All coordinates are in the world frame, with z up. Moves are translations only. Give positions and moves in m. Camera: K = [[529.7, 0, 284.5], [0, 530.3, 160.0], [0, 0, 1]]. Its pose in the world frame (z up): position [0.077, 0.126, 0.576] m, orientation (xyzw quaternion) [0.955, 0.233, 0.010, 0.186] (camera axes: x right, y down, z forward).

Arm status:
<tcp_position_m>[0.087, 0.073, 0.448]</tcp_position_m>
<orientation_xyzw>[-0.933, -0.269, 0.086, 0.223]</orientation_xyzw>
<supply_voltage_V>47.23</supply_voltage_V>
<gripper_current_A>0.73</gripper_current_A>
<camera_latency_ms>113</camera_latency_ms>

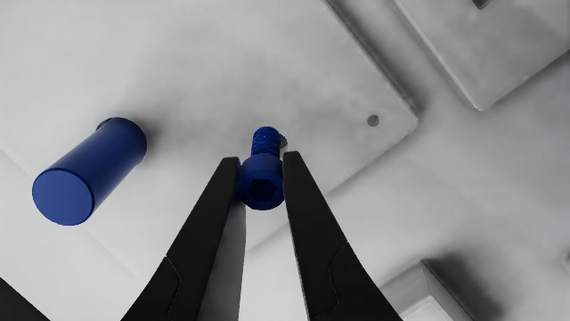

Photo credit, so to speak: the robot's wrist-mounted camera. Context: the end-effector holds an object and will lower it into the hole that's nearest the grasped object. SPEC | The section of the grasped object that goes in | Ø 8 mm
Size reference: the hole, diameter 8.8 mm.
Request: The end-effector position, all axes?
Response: [0.087, 0.073, 0.448]
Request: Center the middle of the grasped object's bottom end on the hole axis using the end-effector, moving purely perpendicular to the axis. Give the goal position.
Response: [0.091, 0.068, 0.448]
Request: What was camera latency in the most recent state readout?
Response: 113 ms
